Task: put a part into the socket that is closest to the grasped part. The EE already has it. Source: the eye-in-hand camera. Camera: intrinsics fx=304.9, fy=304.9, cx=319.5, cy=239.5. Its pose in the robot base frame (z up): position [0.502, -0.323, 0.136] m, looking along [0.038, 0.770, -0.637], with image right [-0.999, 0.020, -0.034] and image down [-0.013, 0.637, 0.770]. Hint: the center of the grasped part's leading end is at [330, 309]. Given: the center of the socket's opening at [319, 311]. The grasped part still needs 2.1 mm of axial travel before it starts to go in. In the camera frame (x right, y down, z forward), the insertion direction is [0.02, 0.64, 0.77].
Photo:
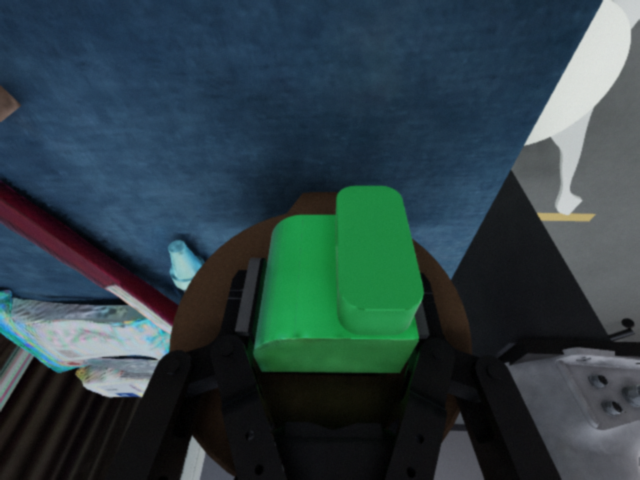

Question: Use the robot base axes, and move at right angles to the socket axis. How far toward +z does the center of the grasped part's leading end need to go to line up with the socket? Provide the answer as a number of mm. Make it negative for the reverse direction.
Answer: 0.0
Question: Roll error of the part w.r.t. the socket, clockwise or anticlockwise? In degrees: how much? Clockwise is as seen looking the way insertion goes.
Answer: anticlockwise, 1 degree
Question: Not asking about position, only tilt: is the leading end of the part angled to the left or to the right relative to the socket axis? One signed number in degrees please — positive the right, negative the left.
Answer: 0
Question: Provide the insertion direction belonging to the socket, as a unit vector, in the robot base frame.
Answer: [0.00, 1.00, 0.00]
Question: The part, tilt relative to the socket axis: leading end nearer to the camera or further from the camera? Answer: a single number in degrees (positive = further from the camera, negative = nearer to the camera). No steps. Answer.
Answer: -1
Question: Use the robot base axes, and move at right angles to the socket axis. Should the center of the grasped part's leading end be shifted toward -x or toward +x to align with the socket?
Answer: +x
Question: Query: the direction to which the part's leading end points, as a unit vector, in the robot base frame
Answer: [0.00, 1.00, 0.01]
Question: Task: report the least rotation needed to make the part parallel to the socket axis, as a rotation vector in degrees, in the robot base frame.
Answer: [-1, 0, 0]
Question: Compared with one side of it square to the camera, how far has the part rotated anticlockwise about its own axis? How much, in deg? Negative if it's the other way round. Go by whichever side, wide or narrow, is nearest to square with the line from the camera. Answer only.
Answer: +1
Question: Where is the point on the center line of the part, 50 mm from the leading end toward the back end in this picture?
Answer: [331, 247]
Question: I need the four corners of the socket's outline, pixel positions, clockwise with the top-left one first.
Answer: [267, 261], [375, 262], [387, 376], [248, 373]
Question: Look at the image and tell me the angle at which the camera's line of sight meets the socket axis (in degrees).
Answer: 27 degrees
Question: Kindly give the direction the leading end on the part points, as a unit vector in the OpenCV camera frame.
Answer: [0.02, 0.65, 0.76]
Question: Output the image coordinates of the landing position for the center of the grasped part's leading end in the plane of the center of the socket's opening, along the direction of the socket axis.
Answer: [329, 311]
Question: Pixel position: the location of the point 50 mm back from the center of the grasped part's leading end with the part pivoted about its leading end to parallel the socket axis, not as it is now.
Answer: [330, 249]
